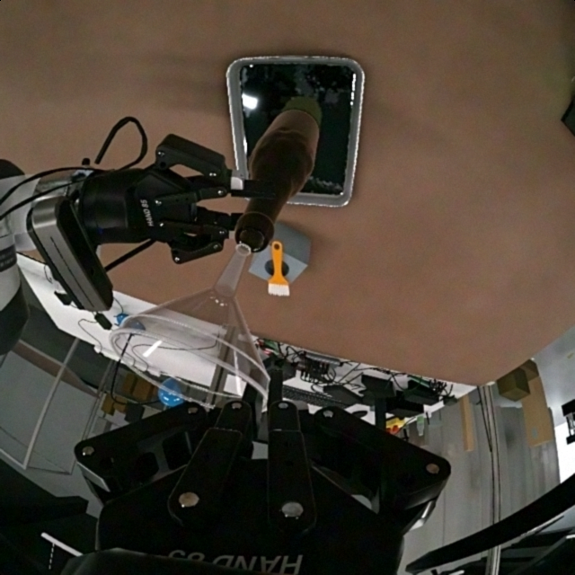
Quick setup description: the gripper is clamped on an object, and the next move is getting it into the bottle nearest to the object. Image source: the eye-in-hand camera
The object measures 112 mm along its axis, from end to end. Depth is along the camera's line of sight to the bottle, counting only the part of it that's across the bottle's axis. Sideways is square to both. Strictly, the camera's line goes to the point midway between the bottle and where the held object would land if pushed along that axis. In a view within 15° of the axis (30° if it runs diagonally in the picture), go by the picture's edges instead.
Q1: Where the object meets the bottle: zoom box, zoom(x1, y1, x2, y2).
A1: zoom(200, 210, 300, 310)
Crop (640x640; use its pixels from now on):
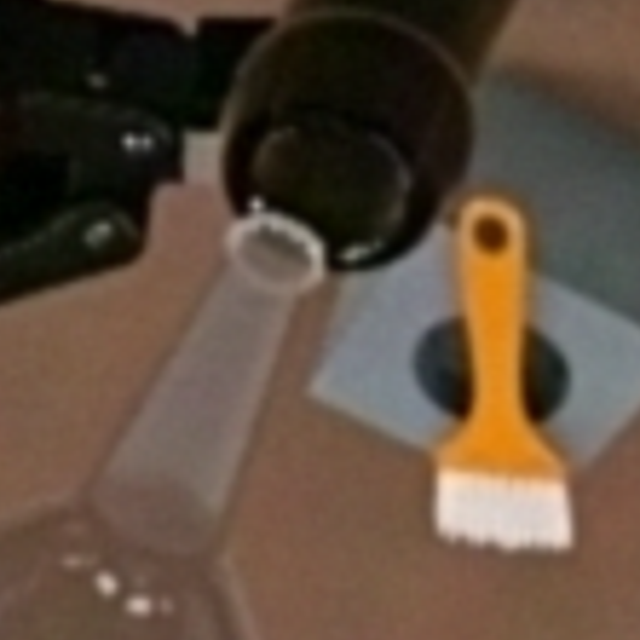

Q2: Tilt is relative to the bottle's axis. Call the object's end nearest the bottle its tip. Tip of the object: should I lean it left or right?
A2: Left.

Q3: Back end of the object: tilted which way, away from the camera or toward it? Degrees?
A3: Away from the camera, 2°

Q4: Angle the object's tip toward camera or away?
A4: away
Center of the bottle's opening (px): (327, 190)
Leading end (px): (277, 250)
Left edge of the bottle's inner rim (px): (252, 162)
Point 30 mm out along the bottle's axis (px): (266, 354)
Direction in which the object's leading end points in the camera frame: [0.21, -0.74, 0.64]
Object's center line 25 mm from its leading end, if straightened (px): (222, 395)
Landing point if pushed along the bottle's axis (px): (302, 185)
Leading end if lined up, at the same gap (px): (302, 255)
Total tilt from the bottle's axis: 4°
